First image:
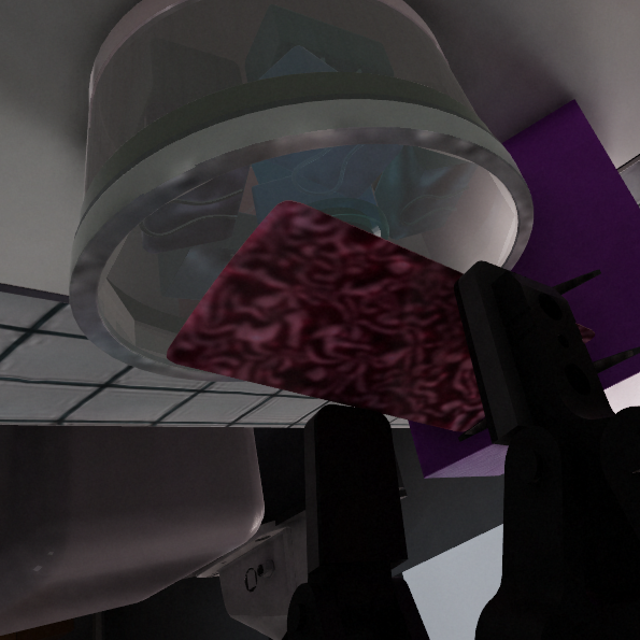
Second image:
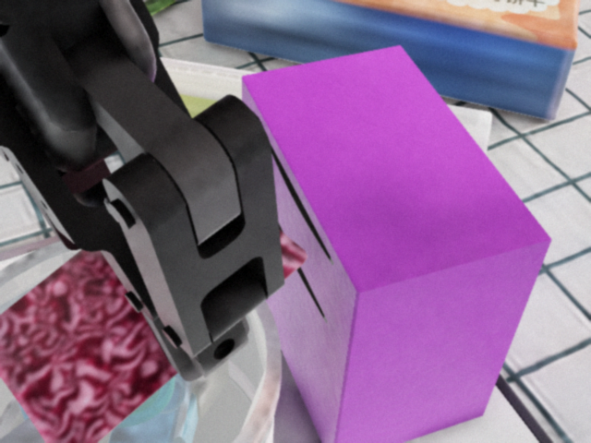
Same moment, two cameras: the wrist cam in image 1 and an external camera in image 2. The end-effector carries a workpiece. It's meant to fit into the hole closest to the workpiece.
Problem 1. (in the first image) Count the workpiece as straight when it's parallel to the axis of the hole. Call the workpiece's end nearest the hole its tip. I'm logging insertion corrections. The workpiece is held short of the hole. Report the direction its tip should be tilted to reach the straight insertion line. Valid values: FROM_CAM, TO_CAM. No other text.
FROM_CAM
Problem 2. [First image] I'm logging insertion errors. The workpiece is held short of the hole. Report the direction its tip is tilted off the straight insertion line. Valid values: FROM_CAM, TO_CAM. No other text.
TO_CAM
